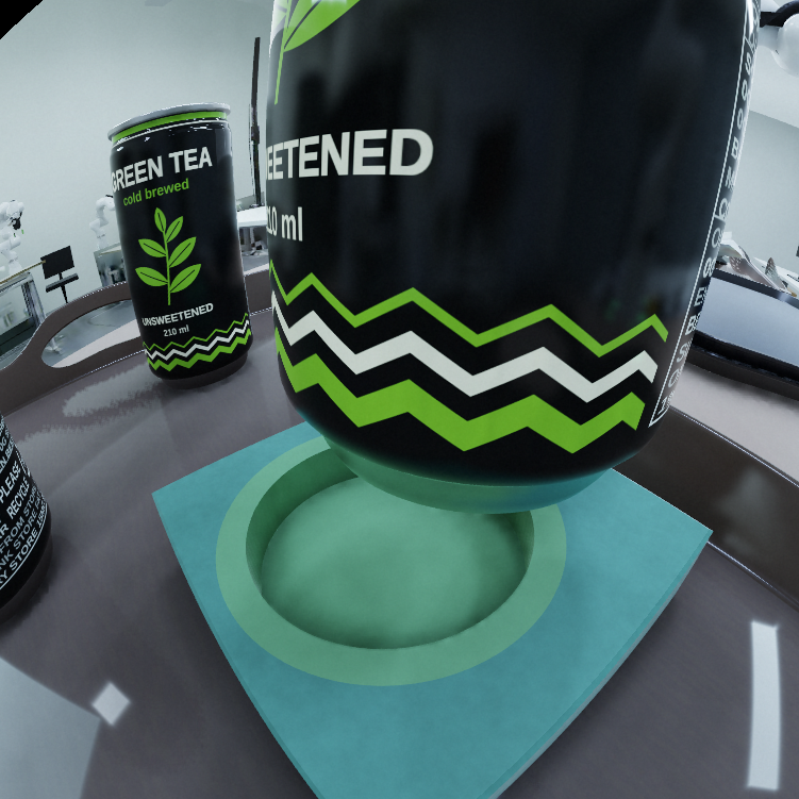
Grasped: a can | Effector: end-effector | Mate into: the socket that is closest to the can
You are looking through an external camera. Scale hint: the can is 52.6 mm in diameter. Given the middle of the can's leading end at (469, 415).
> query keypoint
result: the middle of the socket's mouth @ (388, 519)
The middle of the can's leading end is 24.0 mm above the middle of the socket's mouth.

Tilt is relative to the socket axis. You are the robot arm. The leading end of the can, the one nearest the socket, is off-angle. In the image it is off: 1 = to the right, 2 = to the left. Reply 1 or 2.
2

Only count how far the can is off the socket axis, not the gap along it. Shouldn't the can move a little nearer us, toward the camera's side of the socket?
No

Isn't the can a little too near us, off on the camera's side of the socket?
Yes
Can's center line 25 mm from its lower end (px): (489, 247)
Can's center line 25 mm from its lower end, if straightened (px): (481, 246)

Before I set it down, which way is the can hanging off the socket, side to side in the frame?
Right

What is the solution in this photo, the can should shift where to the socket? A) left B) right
A
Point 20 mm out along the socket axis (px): (381, 428)

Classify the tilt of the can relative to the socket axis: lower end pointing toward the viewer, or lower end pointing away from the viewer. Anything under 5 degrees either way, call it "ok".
ok
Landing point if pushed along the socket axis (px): (461, 529)
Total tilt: 2 degrees
